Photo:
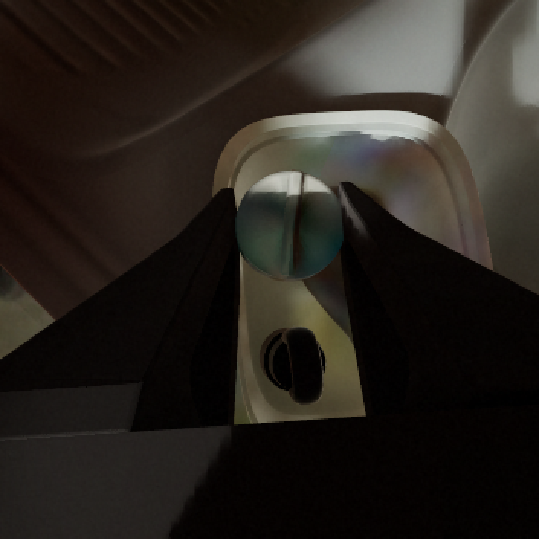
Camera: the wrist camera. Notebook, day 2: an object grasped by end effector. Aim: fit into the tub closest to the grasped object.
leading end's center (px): (287, 229)
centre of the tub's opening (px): (361, 282)
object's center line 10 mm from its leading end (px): (290, 224)
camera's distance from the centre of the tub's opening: 15.8 cm
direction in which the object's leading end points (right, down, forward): [-0.10, 0.10, 0.99]
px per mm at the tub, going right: 3.1
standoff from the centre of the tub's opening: 28 mm
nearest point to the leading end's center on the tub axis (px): (390, 272)
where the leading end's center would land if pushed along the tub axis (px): (276, 247)
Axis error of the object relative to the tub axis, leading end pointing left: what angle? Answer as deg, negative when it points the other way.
-2
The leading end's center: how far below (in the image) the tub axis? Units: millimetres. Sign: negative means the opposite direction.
-11
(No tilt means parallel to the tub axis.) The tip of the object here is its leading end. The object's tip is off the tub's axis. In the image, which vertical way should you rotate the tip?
Down
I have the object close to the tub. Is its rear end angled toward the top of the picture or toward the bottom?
Bottom
